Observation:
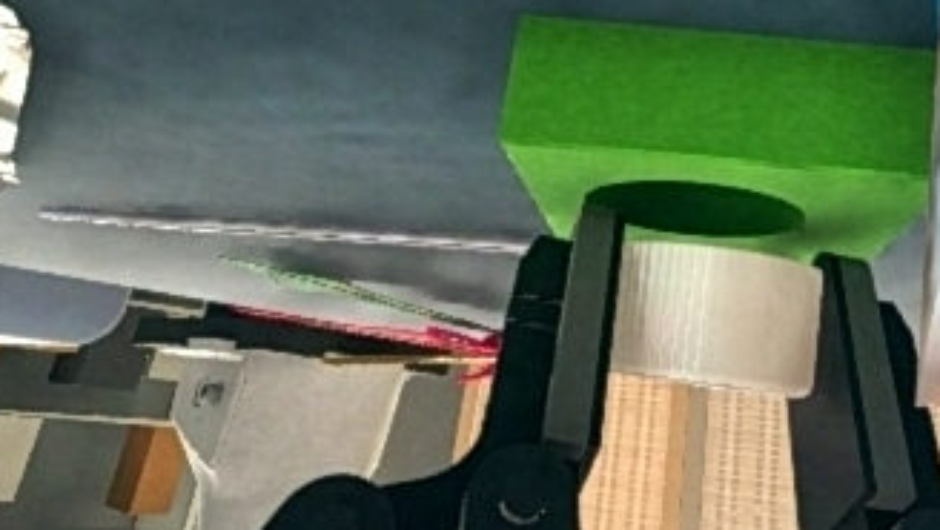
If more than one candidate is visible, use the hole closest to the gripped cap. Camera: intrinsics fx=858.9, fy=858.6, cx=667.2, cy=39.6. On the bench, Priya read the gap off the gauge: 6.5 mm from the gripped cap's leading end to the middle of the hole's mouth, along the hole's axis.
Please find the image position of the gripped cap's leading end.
[714, 260]
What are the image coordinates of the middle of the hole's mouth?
[694, 211]
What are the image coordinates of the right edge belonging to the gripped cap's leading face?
[822, 274]
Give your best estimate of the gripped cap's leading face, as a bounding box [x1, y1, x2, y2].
[609, 240, 822, 278]
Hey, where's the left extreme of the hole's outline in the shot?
[584, 202]
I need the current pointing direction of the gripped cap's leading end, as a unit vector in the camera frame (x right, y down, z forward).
[0.12, -0.93, 0.36]
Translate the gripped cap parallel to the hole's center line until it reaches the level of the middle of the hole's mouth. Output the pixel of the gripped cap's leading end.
[717, 218]
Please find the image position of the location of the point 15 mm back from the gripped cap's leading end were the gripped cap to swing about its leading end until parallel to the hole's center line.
[707, 364]
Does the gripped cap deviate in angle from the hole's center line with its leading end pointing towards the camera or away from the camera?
towards
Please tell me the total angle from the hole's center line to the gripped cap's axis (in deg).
4 degrees
